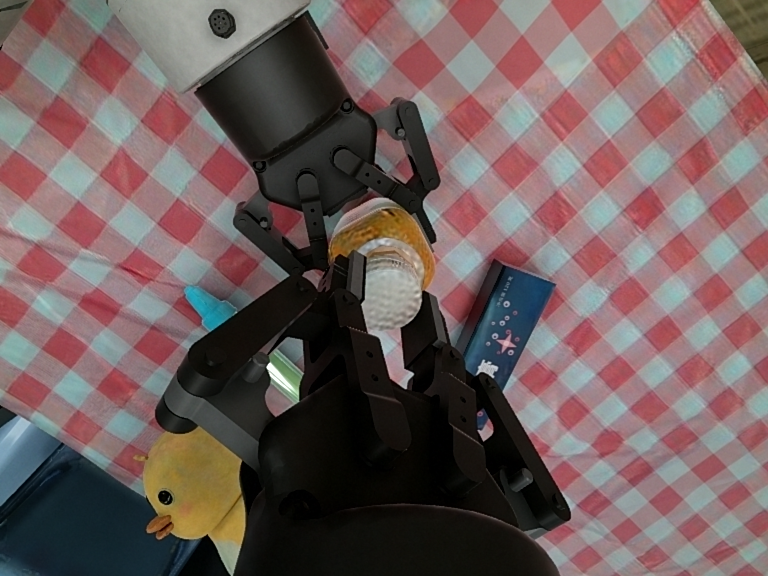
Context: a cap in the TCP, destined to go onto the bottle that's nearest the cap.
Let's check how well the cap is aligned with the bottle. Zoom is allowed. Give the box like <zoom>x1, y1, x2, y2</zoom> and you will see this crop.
<zoom>320, 220, 440, 340</zoom>
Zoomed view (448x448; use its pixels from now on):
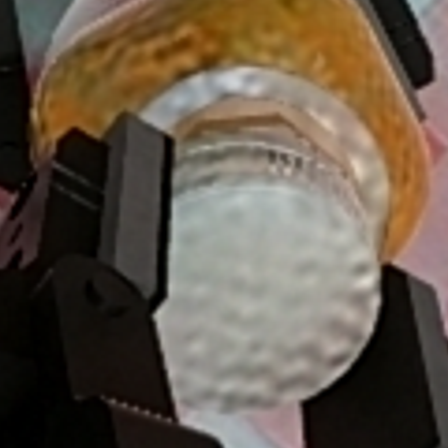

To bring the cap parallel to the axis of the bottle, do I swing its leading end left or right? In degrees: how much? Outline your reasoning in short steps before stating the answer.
Leading end at (233, 251)
10 mm back along its center line: (239, 290)
If it were straight, that would be at (238, 272)
The difference has a component of 1.3 px right
At about 7.94 px/mm, that's 1.3 / 7.94 = 0.2 mm
Its tail end leans asin(0.2 / 10) = 1° that way, so its leading end points left
Answer: 1° right

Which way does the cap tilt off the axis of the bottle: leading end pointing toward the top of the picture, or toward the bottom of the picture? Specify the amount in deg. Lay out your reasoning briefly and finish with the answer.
Leading end at (233, 251)
10 mm back along its center line: (239, 290)
If it were straight, that would be at (238, 272)
The difference has a component of 19.3 px toward the bottom of the picture
At about 7.64 px/mm, that's 19.3 / 7.64 = 2.5 mm
Its tail end leans asin(2.5 / 10) = 14° that way, so its leading end points toward the top of the picture
Answer: 14° up
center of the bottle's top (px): (252, 229)
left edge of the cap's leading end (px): (97, 254)
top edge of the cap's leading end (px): (236, 128)
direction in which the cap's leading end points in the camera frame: [-0.08, -0.50, 0.87]

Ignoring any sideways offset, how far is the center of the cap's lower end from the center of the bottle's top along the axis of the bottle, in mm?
Can't tell exactly when looking along the axis: about 0 to 17 mm. A side view would help.
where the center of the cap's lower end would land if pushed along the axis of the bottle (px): (229, 232)
